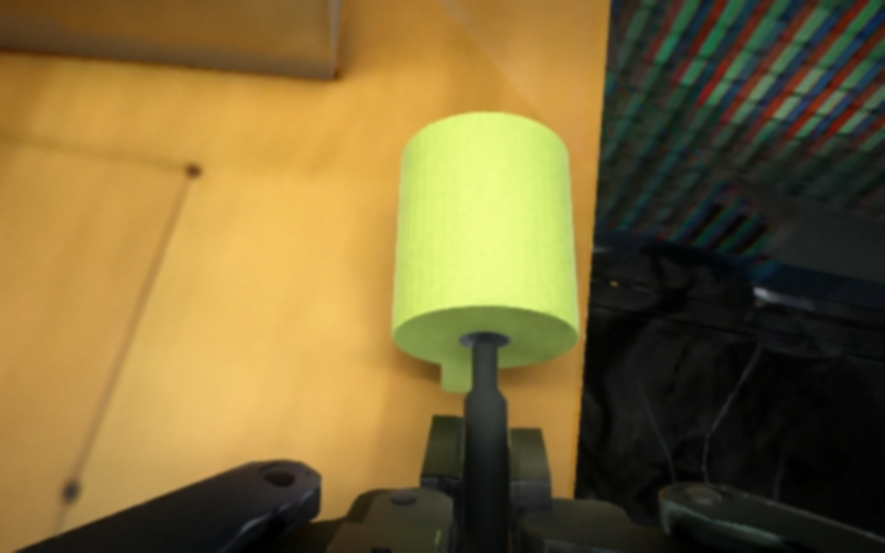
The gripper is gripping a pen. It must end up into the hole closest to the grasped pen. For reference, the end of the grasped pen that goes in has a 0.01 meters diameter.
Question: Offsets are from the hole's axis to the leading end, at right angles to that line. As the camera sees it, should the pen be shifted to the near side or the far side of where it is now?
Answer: the far side
